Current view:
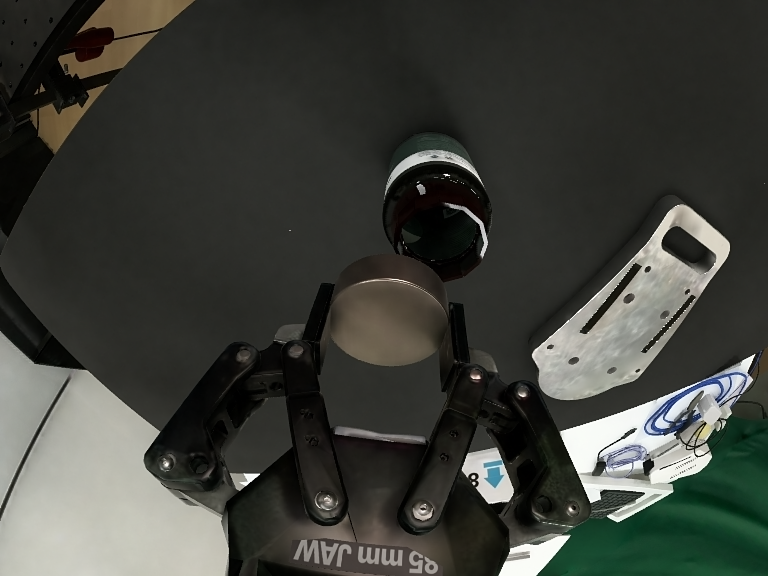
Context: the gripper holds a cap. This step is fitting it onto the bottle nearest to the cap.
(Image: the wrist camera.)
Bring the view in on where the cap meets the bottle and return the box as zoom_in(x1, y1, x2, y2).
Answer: zoom_in(260, 140, 540, 420)
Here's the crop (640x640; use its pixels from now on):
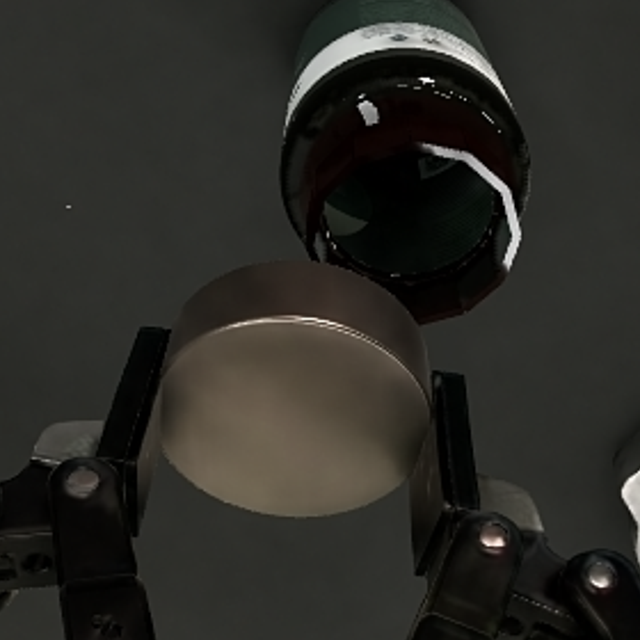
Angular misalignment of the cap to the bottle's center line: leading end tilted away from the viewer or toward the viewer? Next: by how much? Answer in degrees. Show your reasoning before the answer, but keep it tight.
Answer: Leading end at (296, 368)
10 mm back along its center line: (293, 401)
If it were straight, that would be at (293, 401)
The difference has a component of 0.6 px away from the viewer
At about 3.7 px/mm, that's 0.6 / 3.7 = 0.2 mm
Its tail end leans asin(0.2 / 10) = 1° that way, so its leading end points toward the viewer
So: 1° toward
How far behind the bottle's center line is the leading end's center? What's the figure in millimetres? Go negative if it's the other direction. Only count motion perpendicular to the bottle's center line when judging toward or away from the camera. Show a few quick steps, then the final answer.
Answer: Leading end at (296, 368), bottle at (414, 240)
Gap along the axis ≈ 26.3 mm
Pushed straight on, it lands at (301, 293)
Its miss has a component of 51.6 px away from the viewer
Scale that way ≈ 3.67 px/mm
Offset = 51.6 / 3.67 = 14.1 mm
So: 14.1
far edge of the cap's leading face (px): (302, 456)
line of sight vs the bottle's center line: 32°
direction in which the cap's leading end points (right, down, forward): [0.07, -0.64, 0.77]
